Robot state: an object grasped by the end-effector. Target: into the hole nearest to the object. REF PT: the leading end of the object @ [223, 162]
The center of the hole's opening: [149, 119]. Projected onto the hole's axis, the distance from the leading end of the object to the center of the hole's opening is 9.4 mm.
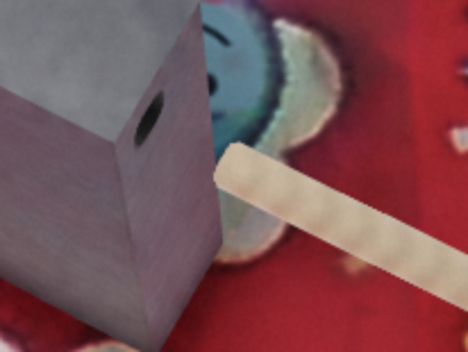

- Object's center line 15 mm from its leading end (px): [356, 228]
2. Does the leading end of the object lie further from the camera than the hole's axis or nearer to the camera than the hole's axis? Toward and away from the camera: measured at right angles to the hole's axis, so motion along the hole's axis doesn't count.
Nearer
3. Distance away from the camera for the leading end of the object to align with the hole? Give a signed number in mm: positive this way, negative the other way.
2
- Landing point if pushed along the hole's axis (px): [141, 121]
